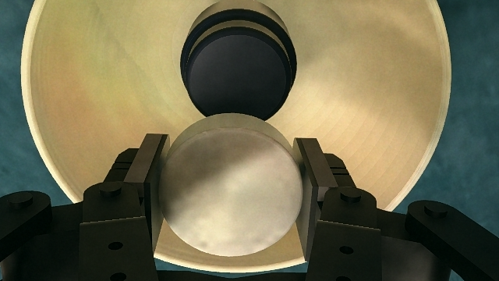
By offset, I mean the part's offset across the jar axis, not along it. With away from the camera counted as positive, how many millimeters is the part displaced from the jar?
21 mm
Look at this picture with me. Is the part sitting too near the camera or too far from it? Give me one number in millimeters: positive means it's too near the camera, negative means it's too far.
-21 mm
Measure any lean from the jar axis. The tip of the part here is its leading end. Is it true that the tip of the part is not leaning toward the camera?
Yes
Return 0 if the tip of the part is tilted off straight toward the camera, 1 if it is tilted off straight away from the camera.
1
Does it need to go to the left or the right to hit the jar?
right
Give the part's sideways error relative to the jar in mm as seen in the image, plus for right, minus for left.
-2 mm
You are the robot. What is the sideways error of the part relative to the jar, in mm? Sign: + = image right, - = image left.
-2 mm
